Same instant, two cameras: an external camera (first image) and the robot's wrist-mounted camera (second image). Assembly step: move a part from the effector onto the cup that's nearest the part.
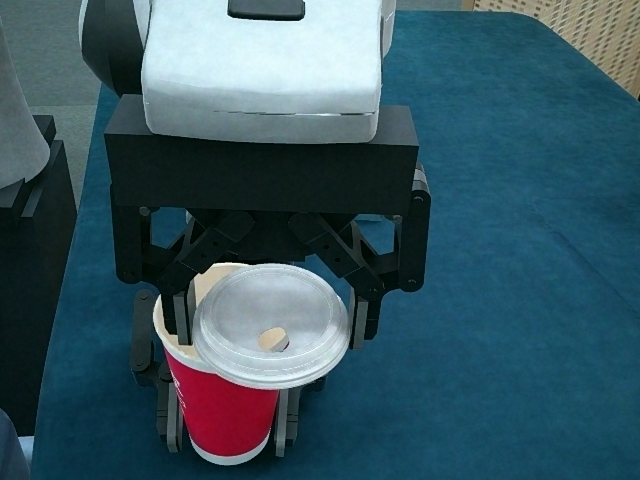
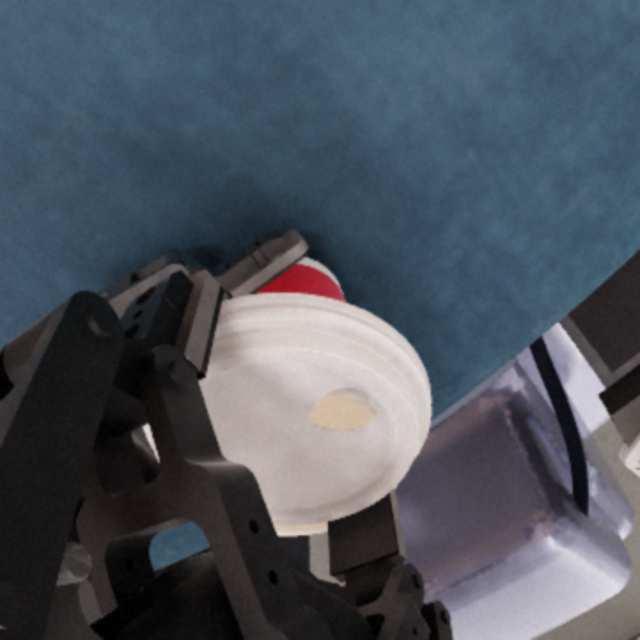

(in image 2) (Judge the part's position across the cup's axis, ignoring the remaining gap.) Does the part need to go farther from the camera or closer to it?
Farther from the camera, by 31 mm.

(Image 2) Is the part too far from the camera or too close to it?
Too close to the camera, by 31 mm.

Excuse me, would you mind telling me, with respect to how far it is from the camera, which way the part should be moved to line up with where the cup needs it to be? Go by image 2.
Farther from the camera
